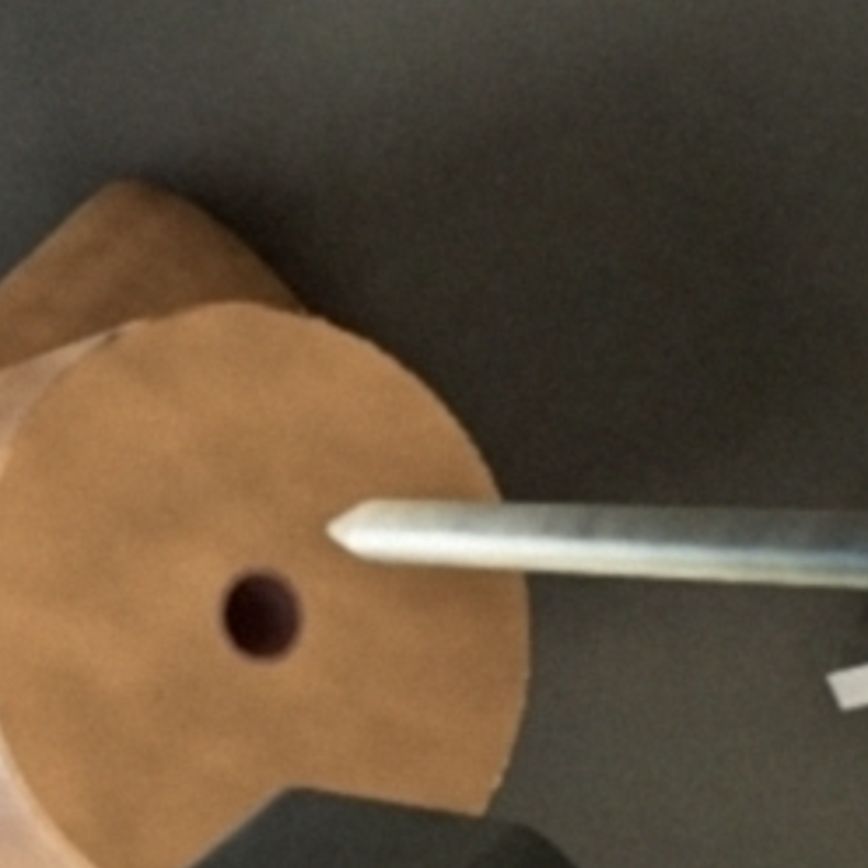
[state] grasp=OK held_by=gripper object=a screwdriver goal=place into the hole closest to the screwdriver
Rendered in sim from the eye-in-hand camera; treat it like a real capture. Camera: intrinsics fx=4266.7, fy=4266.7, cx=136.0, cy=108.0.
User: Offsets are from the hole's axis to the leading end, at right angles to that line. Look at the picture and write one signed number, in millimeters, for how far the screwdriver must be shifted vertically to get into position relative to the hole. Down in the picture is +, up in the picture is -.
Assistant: +4.6 mm

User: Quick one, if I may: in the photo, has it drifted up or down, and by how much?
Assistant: Up, 4.6 mm

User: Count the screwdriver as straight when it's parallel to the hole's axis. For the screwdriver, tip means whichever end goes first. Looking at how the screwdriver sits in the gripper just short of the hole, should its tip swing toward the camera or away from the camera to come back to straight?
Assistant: Its tip should swing 3° toward the camera.

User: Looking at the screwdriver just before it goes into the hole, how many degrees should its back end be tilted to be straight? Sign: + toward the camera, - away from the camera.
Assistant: -3°

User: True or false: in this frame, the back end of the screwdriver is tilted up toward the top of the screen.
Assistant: False

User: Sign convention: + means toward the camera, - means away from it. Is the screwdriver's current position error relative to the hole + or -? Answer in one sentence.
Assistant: The error is -.

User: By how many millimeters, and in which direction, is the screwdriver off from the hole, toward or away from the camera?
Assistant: 3.8 mm away from the camera

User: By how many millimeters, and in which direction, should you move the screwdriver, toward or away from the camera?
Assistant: 3.8 mm toward the camera
